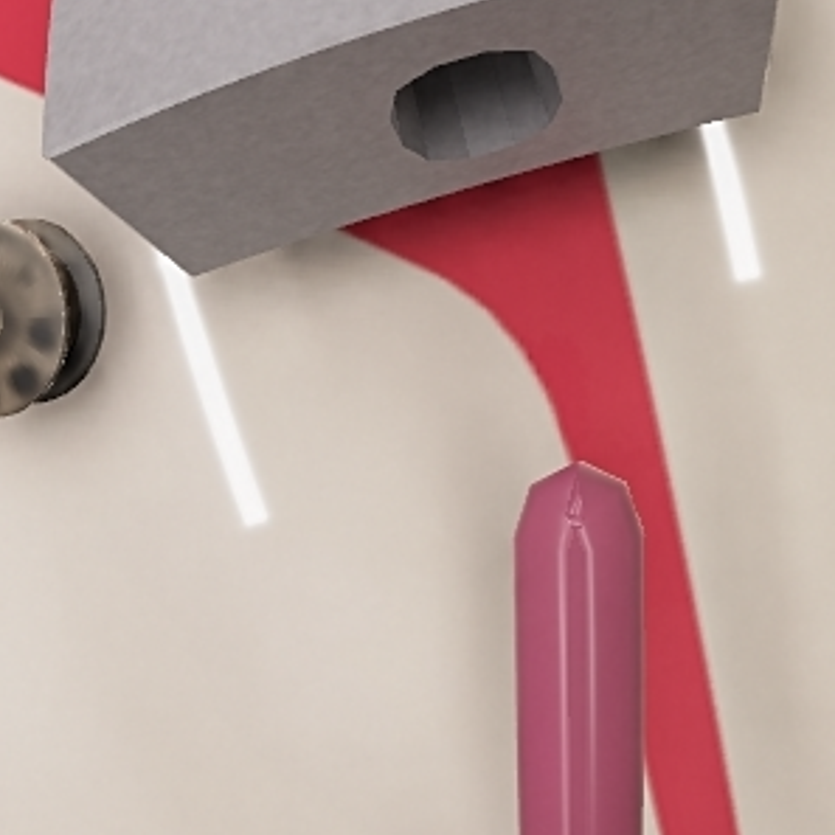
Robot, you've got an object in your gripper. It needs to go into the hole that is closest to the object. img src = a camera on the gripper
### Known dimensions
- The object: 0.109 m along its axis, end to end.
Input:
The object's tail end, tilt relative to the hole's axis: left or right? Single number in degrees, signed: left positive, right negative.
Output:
+14
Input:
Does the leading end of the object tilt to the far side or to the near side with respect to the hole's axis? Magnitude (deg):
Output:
13 degrees to the near side
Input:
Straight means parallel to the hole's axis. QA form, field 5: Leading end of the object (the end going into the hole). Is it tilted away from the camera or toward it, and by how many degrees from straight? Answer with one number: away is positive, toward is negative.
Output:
-13°
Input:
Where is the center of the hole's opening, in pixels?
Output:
(477, 108)
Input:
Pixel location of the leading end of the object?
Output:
(578, 461)
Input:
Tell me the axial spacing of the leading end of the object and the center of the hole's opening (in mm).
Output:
33.2
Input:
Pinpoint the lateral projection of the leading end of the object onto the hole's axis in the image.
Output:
(572, 463)
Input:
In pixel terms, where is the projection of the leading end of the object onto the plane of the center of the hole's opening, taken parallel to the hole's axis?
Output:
(483, 107)
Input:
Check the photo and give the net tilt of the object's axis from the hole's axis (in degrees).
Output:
19
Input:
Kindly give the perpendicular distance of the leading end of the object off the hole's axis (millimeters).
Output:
0.5
